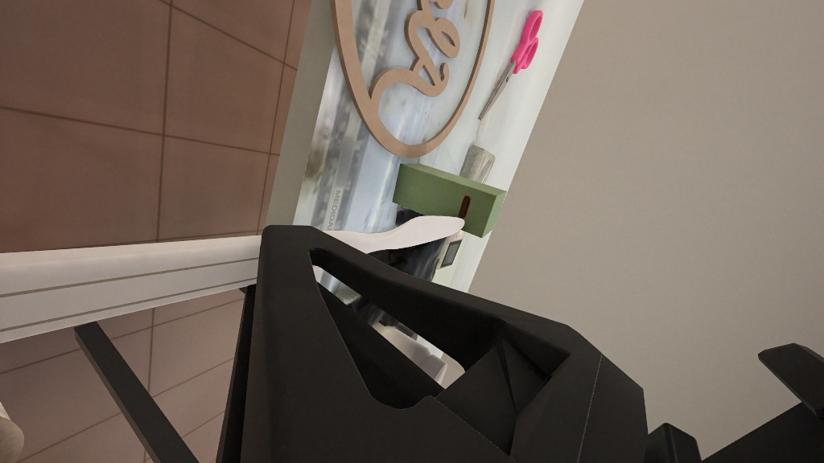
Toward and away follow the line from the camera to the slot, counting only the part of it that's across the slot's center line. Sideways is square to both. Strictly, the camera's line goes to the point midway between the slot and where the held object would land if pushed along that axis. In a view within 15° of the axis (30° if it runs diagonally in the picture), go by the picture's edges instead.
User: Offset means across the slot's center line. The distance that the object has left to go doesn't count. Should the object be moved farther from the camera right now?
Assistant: No
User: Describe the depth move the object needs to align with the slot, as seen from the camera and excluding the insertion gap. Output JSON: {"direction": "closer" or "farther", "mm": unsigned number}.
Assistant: {"direction": "closer", "mm": 5.5}
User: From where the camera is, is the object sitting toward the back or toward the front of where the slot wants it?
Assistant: back
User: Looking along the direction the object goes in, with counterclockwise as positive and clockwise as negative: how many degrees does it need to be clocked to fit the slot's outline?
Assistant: 13°
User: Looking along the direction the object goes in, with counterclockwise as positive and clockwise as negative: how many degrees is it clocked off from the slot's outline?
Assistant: -13°
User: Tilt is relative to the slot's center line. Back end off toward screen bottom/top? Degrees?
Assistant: Toward screen top, 9°
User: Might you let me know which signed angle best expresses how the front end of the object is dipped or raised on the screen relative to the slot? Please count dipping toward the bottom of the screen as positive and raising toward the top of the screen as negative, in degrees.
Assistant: +9°
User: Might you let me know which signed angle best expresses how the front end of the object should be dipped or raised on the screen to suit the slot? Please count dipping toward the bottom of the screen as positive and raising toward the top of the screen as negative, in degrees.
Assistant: -9°
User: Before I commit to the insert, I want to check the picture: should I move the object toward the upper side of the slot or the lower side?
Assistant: Move it toward the upper side in the picture.
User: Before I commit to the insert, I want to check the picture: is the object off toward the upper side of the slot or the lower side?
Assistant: It's off toward the lower side in the picture.
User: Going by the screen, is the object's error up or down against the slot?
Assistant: The error is down on the screen.
